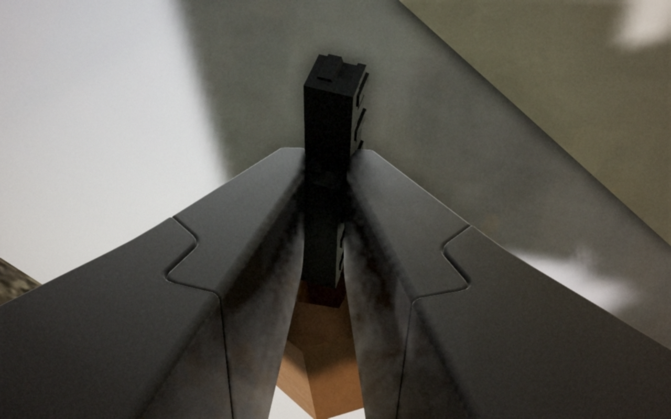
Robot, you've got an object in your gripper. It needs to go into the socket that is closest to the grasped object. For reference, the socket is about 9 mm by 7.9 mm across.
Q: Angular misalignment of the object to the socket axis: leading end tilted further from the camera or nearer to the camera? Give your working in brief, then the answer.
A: If it were straight, the object would be seen about 38° from end-on
It's seen about 32° from end-on
Its back end leans 38 - 32 = 6° nearer to the camera, so its leading end points further from the camera
So: further
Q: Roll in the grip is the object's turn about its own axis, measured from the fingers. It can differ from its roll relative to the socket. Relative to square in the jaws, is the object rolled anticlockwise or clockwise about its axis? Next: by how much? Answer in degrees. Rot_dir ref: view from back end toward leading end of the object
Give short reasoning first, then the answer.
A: Across its leading end, its midline runs from (303, 264) to (340, 275)
Square in the fingers, that would run from (302, 269) to (341, 270)
So it's rolled about 16° clockwise
So: clockwise, 16 degrees
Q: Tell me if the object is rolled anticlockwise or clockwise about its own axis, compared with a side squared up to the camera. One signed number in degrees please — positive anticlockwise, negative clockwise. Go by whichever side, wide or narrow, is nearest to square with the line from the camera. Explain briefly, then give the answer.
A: Across its leading end, its midline runs from (303, 264) to (340, 275)
Square to the camera, that would run from (302, 269) to (341, 270)
So it's rolled about 17° clockwise
So: -17
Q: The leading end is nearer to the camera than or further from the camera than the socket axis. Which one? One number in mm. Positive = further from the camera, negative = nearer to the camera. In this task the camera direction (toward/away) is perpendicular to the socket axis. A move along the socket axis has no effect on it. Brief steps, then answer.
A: Leading end at (322, 270), socket at (322, 286)
Gap along the axis ≈ 1.8 mm
Pushed straight in, it lands at (323, 276)
Its miss has a component of 10.3 px further from the camera
Scale that way ≈ 4.45 px/mm
Offset = 10.3 / 4.45 = 2.3 mm
So: +2.3
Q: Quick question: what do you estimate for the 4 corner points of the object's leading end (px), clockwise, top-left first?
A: (309, 250), (346, 260), (335, 290), (297, 280)
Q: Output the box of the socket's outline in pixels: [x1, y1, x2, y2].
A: [292, 266, 351, 308]
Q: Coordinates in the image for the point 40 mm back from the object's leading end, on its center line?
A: (324, 109)
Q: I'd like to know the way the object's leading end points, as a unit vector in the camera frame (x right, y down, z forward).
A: [-0.02, 0.61, 0.79]
